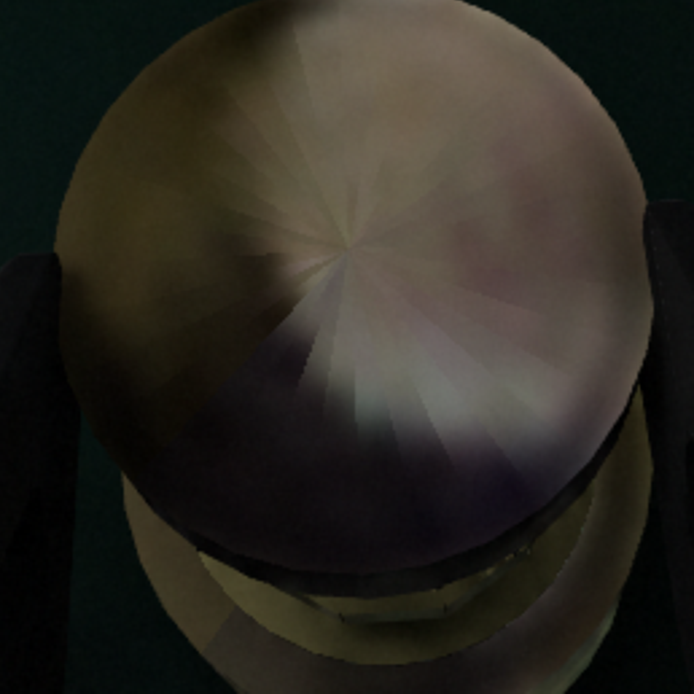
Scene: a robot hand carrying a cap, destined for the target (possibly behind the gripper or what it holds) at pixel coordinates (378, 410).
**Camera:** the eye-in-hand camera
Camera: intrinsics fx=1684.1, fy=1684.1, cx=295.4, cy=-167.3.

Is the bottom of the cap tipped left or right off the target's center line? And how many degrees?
0°

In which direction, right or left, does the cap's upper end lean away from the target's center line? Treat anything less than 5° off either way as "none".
none

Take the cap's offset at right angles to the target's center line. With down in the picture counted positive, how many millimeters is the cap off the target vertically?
2.1 mm
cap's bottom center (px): (357,290)
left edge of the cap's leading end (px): (77,300)
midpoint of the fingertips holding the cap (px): (351,298)
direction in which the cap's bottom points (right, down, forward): [0.10, 0.55, 0.83]
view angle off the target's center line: 15°
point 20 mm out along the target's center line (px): (363,343)
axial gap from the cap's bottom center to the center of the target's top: 39.2 mm
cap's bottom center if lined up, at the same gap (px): (345,261)
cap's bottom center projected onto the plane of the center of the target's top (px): (388,434)
